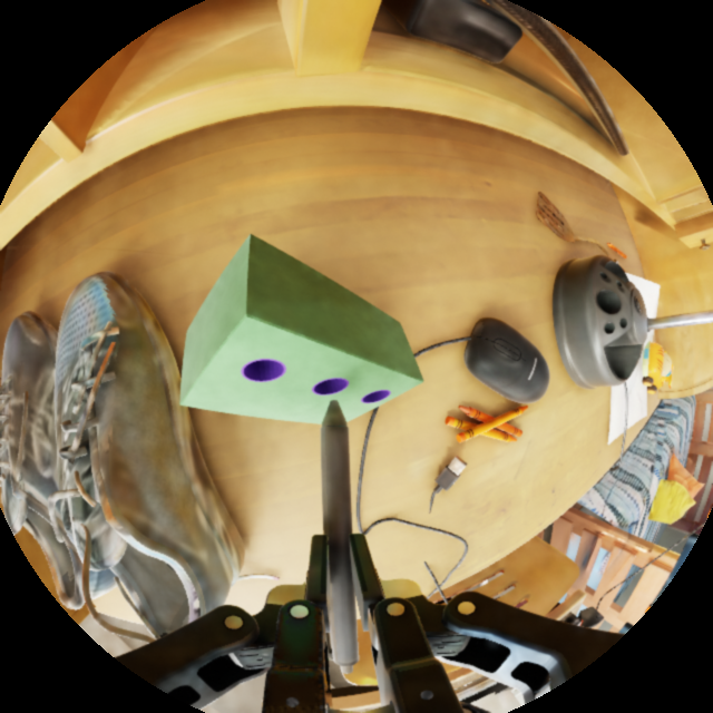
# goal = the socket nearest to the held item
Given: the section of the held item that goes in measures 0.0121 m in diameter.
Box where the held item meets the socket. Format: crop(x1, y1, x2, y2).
crop(250, 320, 420, 490)
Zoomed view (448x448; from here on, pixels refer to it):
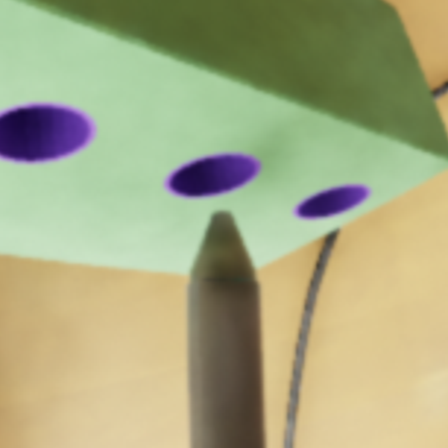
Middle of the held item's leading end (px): [222, 210]
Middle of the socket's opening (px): [213, 176]
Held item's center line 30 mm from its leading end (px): [226, 392]
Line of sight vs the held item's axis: 78 degrees
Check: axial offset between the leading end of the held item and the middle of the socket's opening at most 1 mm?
No
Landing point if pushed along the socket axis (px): [214, 175]
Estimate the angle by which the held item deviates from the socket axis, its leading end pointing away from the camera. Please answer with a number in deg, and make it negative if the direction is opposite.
-9
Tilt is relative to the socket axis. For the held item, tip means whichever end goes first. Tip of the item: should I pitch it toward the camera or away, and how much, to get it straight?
Away, 9°
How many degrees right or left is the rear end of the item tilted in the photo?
12° left.
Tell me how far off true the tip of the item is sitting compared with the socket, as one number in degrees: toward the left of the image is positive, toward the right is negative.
-12°
